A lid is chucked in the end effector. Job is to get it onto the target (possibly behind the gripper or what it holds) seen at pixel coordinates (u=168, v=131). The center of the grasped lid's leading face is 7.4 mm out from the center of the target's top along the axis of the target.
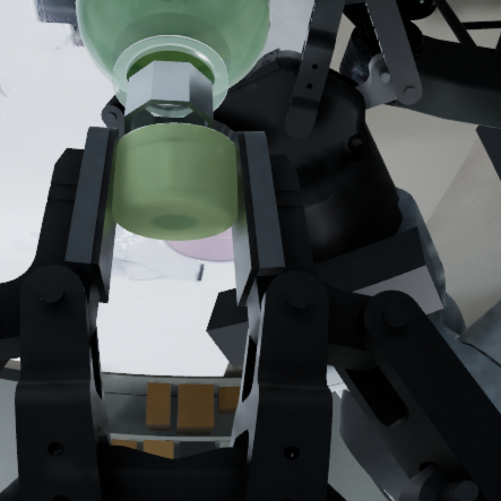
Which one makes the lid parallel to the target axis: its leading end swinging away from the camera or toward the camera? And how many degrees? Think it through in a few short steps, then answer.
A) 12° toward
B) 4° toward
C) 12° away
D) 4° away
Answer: Leading end at [176, 154]
10 mm back along its center line: [175, 191]
If it were straight, that would be at [175, 186]
The difference has a component of 5.0 px away from the camera
At about 2.51 px/mm, that's 5.0 / 2.51 = 2.0 mm
Its tail end leans asin(2.0 / 10) = 12° that way, so its leading end points toward the camera
So: C

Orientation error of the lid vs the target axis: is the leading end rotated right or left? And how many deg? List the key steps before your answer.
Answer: Leading end at [176, 154]
10 mm back along its center line: [175, 191]
If it were straight, that would be at [175, 186]
The difference has a component of 0.3 px right
At about 4.34 px/mm, that's 0.3 / 4.34 = 0.1 mm
Its tail end leans asin(0.1 / 10) = 1° that way, so its leading end points left
So: left, 1°
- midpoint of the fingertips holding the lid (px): [175, 173]
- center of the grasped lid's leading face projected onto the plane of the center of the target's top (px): [176, 131]
